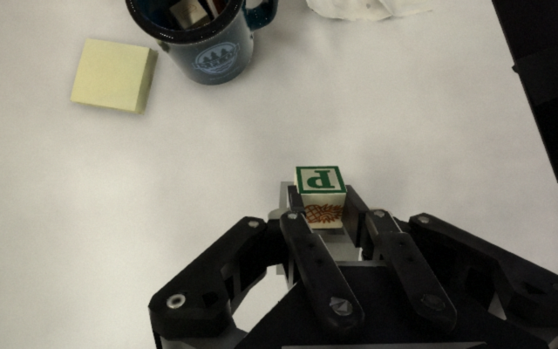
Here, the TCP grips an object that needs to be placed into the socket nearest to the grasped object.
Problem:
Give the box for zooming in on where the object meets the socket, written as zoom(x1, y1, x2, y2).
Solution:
zoom(260, 150, 380, 270)
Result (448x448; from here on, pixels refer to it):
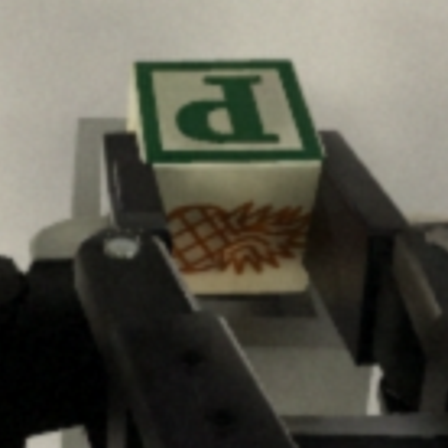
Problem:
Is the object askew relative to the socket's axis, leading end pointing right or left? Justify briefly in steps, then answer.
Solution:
Leading end at (209, 236)
20 mm back along its center line: (218, 151)
If it were straight, that would be at (215, 136)
The difference has a component of 4.0 px right
At about 5.75 px/mm, that's 4.0 / 5.75 = 0.7 mm
Its back end leans asin(0.7 / 20) = 2° that way, so its leading end points left
=> left
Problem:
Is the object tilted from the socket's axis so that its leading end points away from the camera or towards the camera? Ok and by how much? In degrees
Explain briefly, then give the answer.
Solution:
If it were straight, the object would be seen about 61° from end-on
It's seen about 47° from end-on
Its back end leans 61 - 47 = 14° towards the camera, so its leading end points away from the camera
=> away, 14°
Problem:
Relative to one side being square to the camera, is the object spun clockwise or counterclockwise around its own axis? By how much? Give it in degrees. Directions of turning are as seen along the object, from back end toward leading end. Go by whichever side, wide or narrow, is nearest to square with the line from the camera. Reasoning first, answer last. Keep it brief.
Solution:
Across its leading end, its midline runs from (130, 237) to (289, 235)
Square to the camera, that would run from (130, 226) to (290, 246)
So it's rolled about 12° counterclockwise
=> counterclockwise, 12°
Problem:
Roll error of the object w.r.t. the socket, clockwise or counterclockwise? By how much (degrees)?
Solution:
counterclockwise, 3°
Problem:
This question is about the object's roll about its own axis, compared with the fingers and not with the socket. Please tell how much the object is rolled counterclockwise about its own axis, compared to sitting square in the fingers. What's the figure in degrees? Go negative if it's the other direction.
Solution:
-1
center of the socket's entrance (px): (211, 266)
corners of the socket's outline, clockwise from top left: (121, 222), (286, 225), (318, 318), (124, 314)
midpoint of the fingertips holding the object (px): (218, 184)
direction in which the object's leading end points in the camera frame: [0.00, 0.81, 0.58]
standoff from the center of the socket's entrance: 7.2 mm
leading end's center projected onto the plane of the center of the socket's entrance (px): (207, 270)
